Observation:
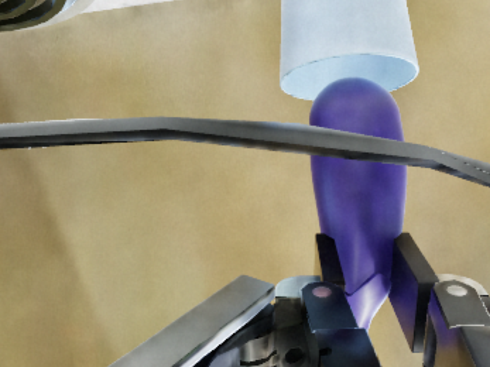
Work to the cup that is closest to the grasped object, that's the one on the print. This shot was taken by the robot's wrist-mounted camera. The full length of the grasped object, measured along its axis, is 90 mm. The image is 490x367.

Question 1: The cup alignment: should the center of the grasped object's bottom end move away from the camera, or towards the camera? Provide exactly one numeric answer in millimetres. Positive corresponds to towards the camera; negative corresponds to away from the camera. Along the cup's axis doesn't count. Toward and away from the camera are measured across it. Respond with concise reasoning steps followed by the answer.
Leading end at (350, 77), cup at (348, 80)
Gap along the axis ≈ 2.6 mm
Pushed straight in, it lands at (349, 70)
Its miss has a component of 9.9 px towards the camera
Scale that way ≈ 0.97 px/mm
Offset = 9.9 / 0.97 = 10.2 mm
So: -10.2
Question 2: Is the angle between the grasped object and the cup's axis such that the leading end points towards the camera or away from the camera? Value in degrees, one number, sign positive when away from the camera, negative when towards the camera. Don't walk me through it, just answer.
-3
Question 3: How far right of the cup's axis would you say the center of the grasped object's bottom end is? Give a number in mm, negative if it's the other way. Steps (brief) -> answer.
Leading end at (350, 77), cup at (348, 80)
Gap along the axis ≈ 2.6 mm
Pushed straight in, it lands at (349, 70)
Its miss has a component of 2.0 px right
Scale that way ≈ 2.94 px/mm
Offset = 2.0 / 2.94 = 0.7 mm
So: 0.7
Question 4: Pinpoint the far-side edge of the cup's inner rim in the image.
(349, 99)
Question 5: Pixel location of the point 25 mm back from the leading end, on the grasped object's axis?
(355, 152)
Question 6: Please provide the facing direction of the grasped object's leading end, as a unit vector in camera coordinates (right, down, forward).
[-0.07, -1.00, 0.03]
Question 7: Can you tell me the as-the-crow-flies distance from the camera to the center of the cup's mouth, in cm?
19.0 cm
